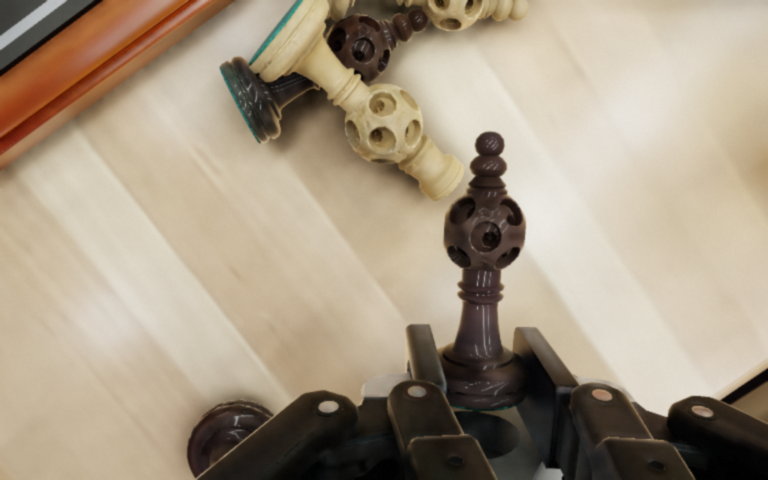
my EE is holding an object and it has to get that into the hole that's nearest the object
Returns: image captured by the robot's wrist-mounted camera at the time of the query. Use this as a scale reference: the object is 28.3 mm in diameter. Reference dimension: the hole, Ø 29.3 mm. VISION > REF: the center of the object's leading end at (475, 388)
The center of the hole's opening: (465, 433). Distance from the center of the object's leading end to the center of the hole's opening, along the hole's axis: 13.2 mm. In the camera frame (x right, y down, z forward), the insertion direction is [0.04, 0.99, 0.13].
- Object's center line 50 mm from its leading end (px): (483, 206)
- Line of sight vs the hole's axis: 64°
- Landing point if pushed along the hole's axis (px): (476, 434)
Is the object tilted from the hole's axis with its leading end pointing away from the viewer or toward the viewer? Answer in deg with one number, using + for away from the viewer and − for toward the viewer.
1
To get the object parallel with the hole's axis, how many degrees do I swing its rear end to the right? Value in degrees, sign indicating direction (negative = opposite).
-3
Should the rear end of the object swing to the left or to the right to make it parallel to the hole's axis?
Left
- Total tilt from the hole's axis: 3°
